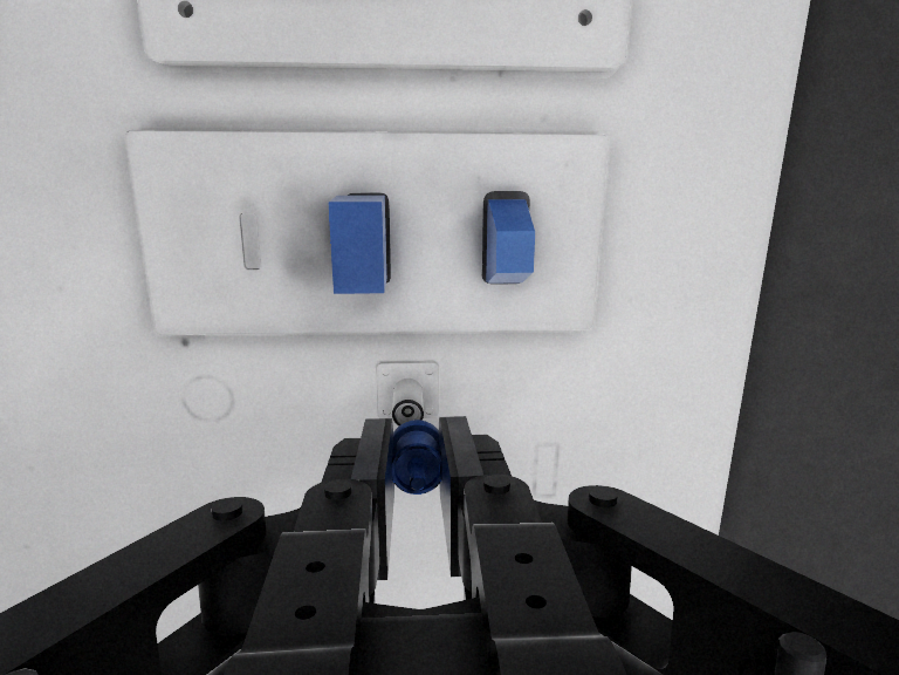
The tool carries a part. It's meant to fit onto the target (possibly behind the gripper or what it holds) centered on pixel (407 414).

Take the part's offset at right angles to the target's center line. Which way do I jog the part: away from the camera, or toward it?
toward
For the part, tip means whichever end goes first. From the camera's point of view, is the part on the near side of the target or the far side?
The far side.
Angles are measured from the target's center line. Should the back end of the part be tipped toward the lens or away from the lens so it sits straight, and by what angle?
Away from the lens, 5°
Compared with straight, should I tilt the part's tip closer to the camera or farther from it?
Closer to the camera.
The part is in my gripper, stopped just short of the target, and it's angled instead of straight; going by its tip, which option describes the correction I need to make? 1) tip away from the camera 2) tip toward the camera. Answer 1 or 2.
2
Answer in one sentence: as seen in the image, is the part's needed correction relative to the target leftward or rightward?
Its needed correction is leftward.
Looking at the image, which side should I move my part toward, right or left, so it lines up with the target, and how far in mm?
Left, 2.2 mm
